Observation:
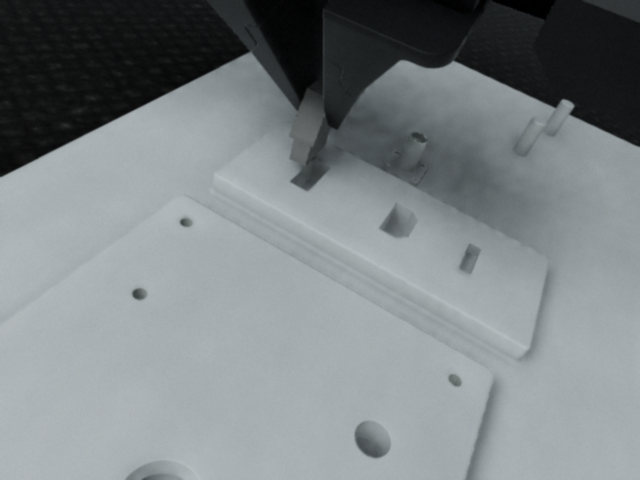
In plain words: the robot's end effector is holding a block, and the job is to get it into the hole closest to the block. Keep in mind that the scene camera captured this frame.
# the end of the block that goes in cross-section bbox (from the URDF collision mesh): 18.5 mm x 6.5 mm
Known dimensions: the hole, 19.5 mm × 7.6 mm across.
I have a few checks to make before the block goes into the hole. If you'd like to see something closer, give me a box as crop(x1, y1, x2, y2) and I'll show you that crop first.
crop(210, 70, 360, 220)
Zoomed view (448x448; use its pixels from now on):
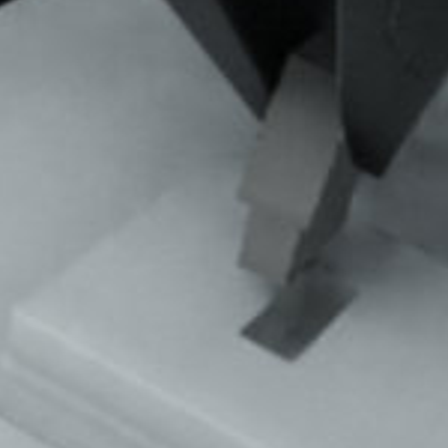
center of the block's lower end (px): (292, 243)
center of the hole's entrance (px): (302, 311)
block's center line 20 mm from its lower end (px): (330, 100)
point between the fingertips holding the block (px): (329, 127)
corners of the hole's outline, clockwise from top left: (237, 332), (312, 264), (362, 290), (292, 362)
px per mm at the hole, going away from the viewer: 4.8
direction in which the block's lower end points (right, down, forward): [-0.23, 0.70, 0.67]
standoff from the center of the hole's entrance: 5.6 mm
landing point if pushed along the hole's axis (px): (282, 279)

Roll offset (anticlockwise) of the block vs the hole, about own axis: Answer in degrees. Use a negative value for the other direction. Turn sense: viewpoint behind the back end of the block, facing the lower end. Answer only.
3

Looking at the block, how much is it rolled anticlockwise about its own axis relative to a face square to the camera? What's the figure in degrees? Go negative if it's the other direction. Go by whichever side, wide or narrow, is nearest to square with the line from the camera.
-17

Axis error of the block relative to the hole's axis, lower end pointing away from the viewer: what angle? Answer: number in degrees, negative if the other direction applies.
0

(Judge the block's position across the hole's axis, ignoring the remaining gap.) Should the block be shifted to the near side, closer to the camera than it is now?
Yes
